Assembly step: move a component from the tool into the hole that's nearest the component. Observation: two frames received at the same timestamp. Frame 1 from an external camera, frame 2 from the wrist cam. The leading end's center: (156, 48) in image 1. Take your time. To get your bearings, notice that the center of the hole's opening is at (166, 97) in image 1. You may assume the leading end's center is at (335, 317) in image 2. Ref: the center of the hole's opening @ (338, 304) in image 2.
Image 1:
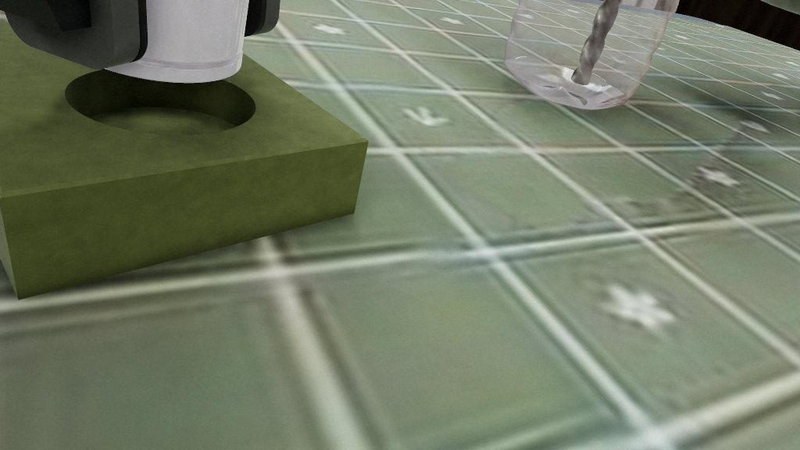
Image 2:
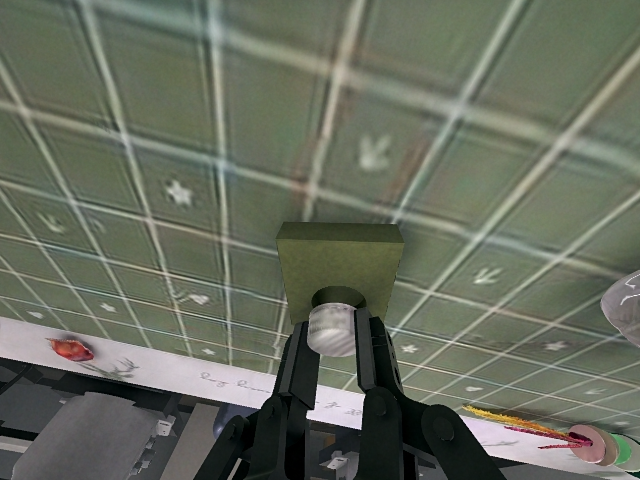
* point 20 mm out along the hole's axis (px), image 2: (337, 334)
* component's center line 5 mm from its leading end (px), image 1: (157, 22)
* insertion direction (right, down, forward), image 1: [-0.21, 0.83, 0.52]
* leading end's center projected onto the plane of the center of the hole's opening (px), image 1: (157, 97)
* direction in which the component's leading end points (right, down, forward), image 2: [0.06, -0.62, 0.78]
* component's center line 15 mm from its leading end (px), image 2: (335, 343)
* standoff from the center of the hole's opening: 9.8 mm
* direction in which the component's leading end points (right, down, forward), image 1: [-0.27, 0.81, 0.52]
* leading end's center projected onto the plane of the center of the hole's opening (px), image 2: (335, 304)

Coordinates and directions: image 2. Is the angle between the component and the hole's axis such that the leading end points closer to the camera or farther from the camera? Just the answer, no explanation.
closer

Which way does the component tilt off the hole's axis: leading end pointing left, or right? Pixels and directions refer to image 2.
left

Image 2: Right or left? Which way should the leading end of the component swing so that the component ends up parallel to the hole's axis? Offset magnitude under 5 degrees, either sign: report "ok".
ok
